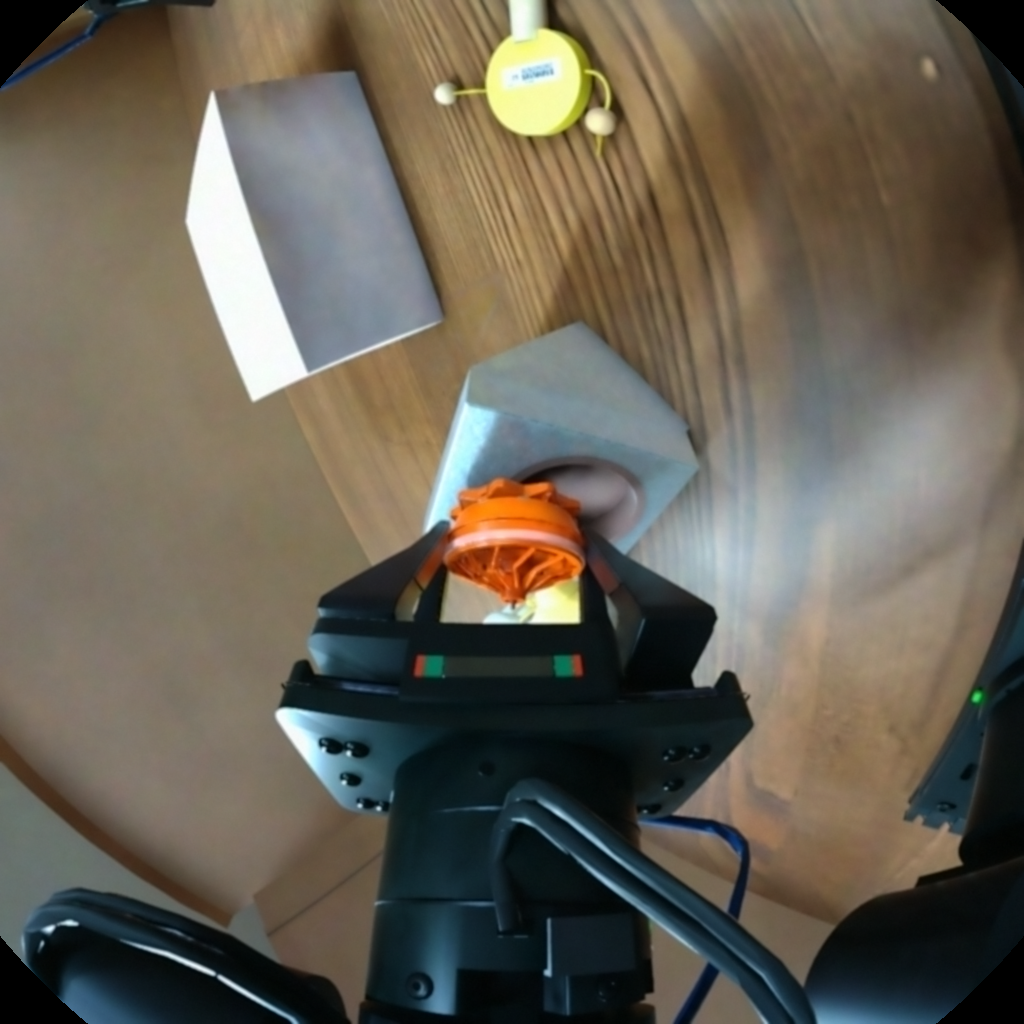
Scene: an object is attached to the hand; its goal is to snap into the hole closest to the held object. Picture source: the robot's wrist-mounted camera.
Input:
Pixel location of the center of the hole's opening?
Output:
(570, 511)
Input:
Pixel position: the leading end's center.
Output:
(515, 511)
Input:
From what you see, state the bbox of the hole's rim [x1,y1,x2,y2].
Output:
[503, 463, 636, 550]
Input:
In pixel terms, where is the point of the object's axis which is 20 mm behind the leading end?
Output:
(514, 559)
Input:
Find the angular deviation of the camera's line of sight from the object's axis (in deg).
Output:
64
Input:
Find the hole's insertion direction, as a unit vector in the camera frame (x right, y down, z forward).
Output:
[0.00, -0.77, 0.64]
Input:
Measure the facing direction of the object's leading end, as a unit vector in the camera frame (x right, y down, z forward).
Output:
[0.03, -0.90, 0.44]
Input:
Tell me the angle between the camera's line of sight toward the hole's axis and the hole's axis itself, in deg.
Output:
51
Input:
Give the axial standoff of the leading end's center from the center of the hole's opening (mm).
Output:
8.2
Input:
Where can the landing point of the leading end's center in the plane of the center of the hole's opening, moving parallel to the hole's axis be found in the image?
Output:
(515, 495)
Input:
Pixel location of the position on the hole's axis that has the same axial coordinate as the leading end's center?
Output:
(572, 527)
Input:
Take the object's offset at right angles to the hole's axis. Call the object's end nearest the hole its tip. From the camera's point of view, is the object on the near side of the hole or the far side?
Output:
The near side.
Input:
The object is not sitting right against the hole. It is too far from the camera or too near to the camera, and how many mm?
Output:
Too near to the camera, by 12.4 mm.
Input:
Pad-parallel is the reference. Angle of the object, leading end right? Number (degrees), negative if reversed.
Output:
0
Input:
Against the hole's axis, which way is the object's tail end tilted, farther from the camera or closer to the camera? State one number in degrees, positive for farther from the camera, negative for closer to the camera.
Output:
14
